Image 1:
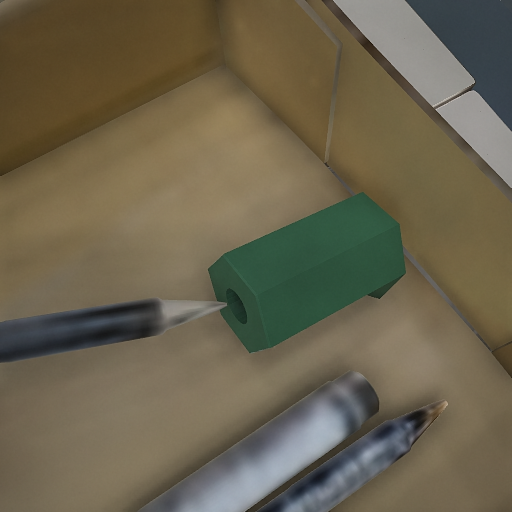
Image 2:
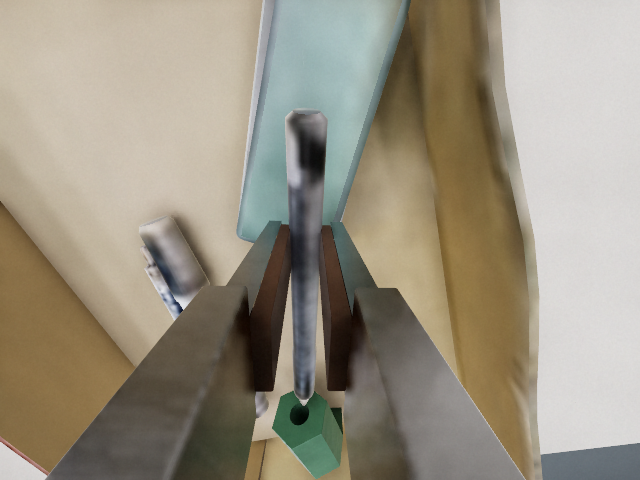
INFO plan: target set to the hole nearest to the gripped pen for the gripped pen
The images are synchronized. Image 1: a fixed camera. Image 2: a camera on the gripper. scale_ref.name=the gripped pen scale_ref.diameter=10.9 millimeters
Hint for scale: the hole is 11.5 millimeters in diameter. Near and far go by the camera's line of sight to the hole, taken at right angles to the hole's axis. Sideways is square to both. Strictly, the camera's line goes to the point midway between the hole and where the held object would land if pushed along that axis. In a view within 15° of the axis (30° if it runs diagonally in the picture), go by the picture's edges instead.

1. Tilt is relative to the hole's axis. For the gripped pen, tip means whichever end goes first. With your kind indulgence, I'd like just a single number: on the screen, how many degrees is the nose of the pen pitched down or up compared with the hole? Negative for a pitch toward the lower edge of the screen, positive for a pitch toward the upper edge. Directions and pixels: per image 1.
-15.8°
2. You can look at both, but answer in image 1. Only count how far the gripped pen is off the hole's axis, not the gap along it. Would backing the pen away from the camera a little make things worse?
Yes
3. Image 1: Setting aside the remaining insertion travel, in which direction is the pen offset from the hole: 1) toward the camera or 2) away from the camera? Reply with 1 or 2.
2
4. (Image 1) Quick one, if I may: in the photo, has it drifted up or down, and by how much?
Up, 1.9 mm
